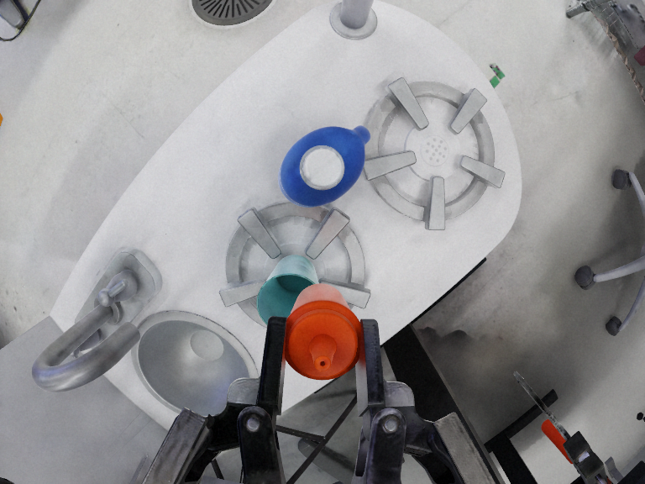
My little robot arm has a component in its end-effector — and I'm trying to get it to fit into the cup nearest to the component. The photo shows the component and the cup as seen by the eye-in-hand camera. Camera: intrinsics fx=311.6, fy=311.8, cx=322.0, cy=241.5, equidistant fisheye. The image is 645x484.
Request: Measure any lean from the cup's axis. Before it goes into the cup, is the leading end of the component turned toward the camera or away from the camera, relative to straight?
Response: away
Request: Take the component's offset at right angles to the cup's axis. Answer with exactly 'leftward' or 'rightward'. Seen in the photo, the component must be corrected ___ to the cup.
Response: leftward
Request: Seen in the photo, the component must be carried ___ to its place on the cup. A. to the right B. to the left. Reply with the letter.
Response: B
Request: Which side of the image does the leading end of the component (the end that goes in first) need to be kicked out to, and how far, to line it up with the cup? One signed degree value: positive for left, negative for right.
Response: 2°
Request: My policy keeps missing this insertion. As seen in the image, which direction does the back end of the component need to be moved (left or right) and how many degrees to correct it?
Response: Right, 2 degrees
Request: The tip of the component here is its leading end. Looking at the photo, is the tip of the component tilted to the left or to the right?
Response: To the right.
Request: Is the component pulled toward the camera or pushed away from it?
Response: pulled
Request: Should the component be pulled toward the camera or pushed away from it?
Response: pushed
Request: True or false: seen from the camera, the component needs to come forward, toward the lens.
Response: False
